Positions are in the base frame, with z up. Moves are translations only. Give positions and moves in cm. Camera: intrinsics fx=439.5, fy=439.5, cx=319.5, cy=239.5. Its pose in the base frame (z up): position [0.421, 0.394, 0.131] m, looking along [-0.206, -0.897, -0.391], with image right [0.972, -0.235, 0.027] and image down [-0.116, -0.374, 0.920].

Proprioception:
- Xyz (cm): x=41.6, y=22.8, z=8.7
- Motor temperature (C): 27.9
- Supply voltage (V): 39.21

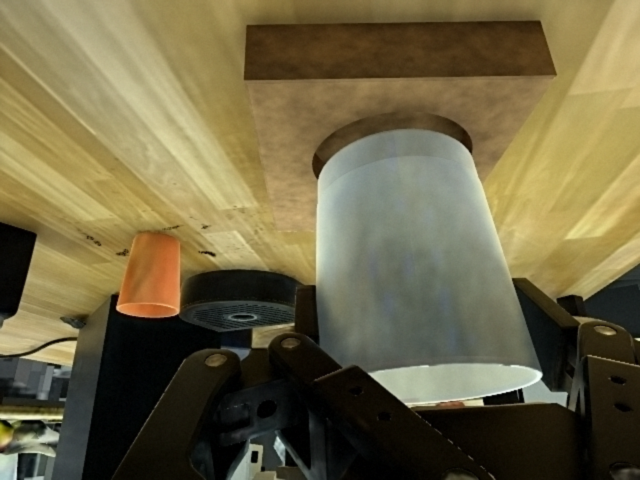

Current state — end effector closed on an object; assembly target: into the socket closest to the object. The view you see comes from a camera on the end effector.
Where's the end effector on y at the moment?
22.8

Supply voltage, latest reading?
39.21 V

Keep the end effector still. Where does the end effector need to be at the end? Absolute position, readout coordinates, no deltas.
x=41.6, y=22.8, z=8.7

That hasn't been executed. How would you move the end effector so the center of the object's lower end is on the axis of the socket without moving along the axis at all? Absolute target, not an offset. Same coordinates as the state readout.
x=41.5, y=22.4, z=8.7
